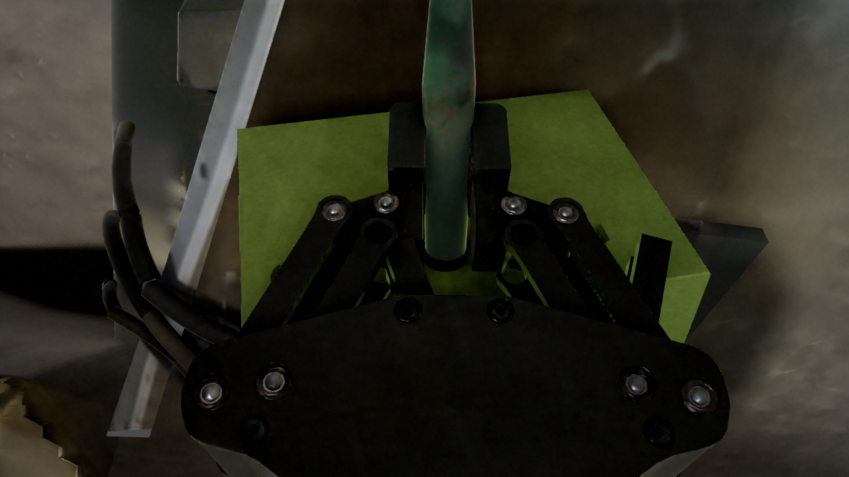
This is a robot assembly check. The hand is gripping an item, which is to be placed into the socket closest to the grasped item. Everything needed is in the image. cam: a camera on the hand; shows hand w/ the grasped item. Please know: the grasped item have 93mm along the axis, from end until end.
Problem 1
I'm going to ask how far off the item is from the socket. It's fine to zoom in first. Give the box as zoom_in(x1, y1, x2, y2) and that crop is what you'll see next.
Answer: zoom_in(370, 110, 560, 300)
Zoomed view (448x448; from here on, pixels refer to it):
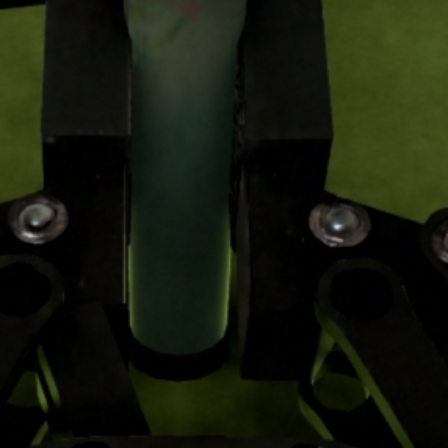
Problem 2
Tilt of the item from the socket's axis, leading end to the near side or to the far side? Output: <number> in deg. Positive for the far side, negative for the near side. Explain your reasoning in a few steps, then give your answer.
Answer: If it were straight, the item would be seen about 45° from end-on
It's seen about 51° from end-on
Its back end leans 51 - 45 = 6° to the far side, so its leading end points to the near side
Final answer: -6
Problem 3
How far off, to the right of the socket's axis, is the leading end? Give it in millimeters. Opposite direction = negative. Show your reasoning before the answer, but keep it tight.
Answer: Leading end at (178, 331), socket at (177, 341)
Gap along the axis ≈ 0.7 mm
Pushed straight in, it lands at (177, 336)
Its miss has a component of 0.8 px right
Scale that way ≈ 9.6 px/mm
Offset = 0.8 / 9.6 = 0.1 mm
Final answer: 0.1
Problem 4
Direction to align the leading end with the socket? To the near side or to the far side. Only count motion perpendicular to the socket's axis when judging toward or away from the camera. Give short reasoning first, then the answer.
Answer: Leading end at (178, 331), socket at (177, 341)
Gap along the axis ≈ 0.7 mm
Pushed straight in, it lands at (177, 336)
Its miss has a component of 4.4 px to the far side
Scale that way ≈ 6.74 px/mm
Offset = 4.4 / 6.74 = 0.7 mm
Final answer: near side
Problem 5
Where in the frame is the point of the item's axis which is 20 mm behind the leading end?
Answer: (181, 173)
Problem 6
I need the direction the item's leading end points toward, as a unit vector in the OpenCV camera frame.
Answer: [0.00, 0.78, 0.62]
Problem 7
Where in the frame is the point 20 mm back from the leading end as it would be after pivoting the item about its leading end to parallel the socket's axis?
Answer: (181, 184)
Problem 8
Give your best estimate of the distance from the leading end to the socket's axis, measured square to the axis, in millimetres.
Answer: 0.7
